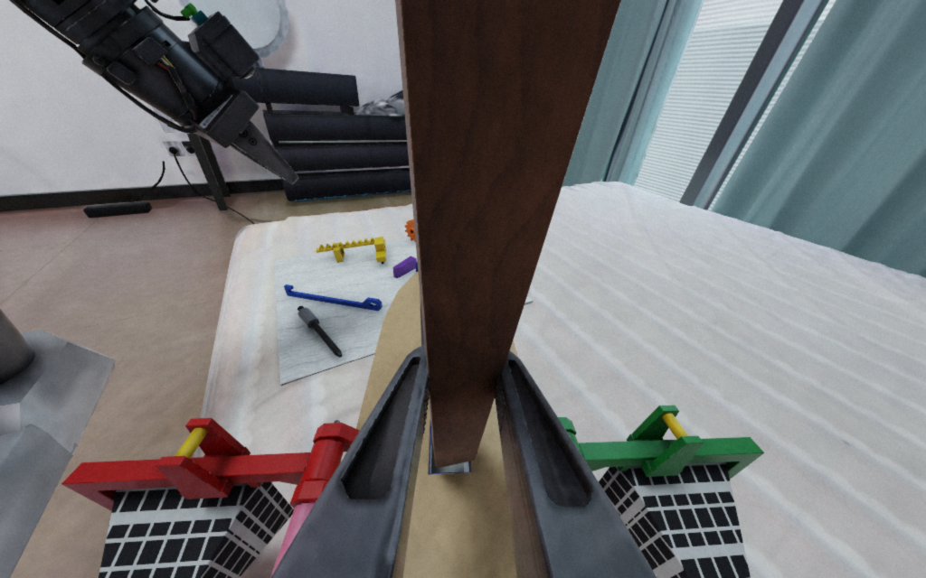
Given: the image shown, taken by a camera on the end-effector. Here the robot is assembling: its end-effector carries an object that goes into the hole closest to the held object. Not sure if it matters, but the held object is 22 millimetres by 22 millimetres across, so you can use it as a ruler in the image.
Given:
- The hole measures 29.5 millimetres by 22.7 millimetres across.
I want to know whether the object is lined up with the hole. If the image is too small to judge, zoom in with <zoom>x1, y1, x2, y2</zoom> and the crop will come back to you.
<zoom>360, 330, 540, 510</zoom>
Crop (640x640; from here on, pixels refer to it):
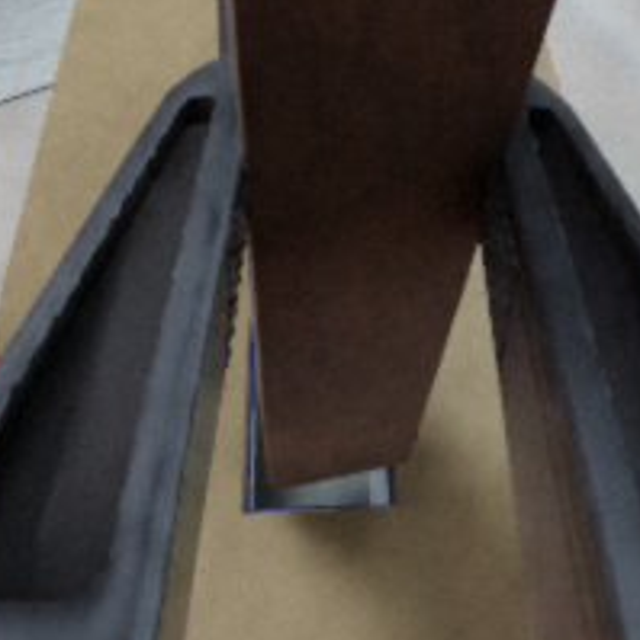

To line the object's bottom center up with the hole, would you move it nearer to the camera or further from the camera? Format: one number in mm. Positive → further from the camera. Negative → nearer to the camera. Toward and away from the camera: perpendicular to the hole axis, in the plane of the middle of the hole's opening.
3

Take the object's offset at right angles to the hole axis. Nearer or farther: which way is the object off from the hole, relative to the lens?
Nearer

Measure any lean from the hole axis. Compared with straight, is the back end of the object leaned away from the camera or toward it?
Toward the camera

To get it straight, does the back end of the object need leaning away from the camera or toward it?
Away from the camera

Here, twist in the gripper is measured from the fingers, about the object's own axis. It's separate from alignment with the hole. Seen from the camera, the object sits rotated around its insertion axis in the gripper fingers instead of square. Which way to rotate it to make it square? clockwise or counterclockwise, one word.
clockwise

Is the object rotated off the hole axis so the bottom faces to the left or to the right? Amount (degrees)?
0 deg

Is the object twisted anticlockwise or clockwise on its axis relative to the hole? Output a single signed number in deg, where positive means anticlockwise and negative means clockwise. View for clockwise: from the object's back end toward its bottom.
8

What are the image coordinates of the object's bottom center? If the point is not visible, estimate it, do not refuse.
[328, 403]

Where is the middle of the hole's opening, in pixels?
[318, 407]

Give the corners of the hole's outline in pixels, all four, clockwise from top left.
[249, 321], [382, 318], [397, 505], [243, 512]

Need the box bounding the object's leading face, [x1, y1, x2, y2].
[254, 323, 406, 493]

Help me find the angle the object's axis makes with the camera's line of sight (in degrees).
15 deg

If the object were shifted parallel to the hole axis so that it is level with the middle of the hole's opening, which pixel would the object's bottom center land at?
[326, 428]
